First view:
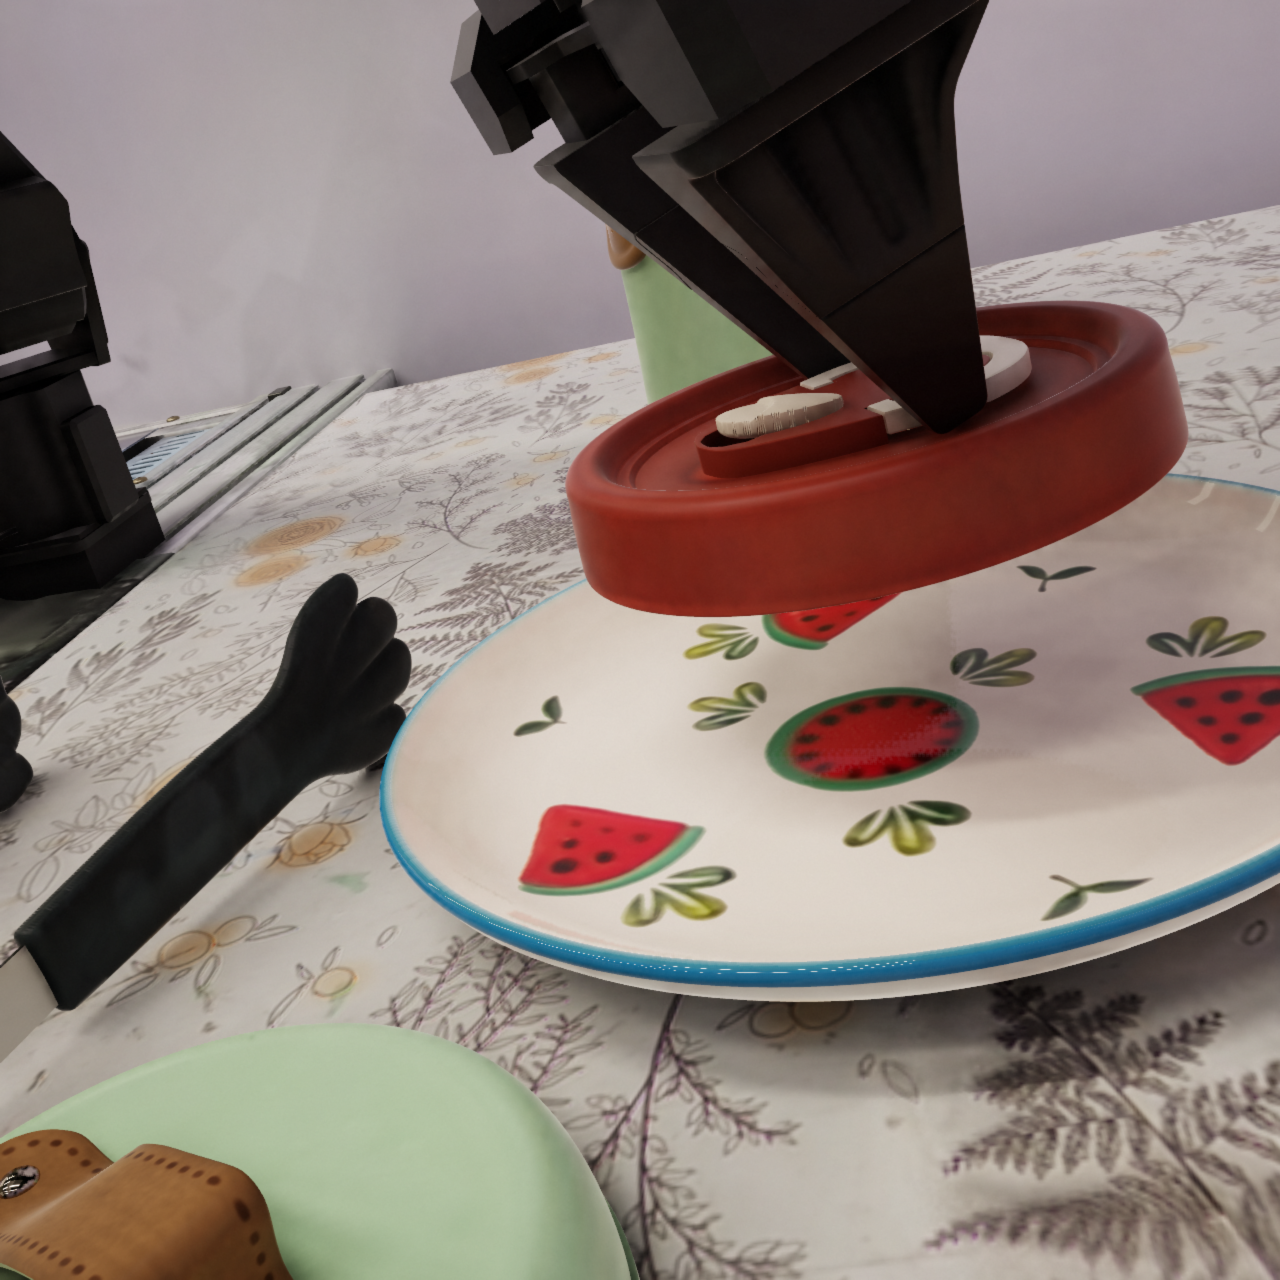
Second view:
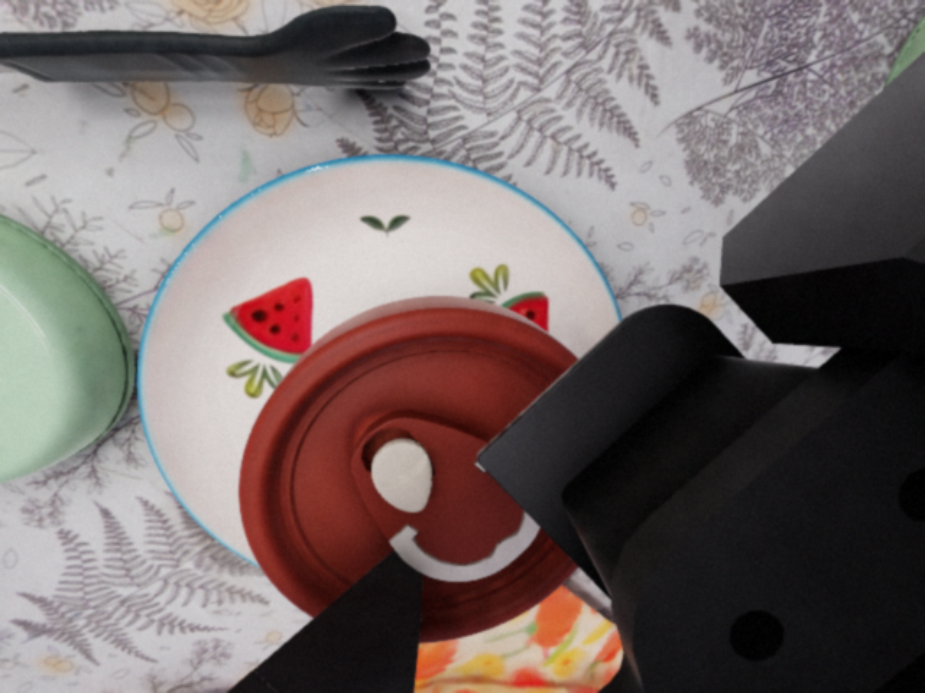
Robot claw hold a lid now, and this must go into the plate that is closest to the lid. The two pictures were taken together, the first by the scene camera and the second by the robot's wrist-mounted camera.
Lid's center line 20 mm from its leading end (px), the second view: (446, 499)
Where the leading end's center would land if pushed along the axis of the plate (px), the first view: (896, 629)
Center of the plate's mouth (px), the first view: (879, 649)
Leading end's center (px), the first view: (871, 488)
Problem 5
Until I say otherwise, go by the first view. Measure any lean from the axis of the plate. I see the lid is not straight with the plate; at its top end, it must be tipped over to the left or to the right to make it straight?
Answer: It must be tipped to the right.
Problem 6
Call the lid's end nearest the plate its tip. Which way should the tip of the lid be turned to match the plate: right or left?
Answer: Left
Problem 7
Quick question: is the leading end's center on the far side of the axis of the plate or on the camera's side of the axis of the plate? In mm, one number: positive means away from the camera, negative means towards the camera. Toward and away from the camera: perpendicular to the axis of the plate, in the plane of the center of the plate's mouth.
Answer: 8.5
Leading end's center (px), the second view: (440, 461)
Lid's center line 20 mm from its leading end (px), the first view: (848, 391)
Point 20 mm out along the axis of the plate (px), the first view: (862, 557)
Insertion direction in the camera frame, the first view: [0.23, 0.90, 0.38]
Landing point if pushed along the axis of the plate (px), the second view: (433, 419)
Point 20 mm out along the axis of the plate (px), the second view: (412, 445)
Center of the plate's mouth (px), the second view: (411, 419)
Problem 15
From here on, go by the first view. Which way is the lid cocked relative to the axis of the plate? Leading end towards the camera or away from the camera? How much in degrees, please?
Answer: Towards, 1°
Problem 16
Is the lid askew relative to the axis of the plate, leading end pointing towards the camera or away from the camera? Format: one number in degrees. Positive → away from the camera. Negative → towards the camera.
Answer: -1
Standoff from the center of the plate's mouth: 30.6 mm
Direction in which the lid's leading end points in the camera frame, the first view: [0.27, 0.90, 0.35]
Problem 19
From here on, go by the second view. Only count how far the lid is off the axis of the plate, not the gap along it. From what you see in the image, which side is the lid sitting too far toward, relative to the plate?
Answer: The right
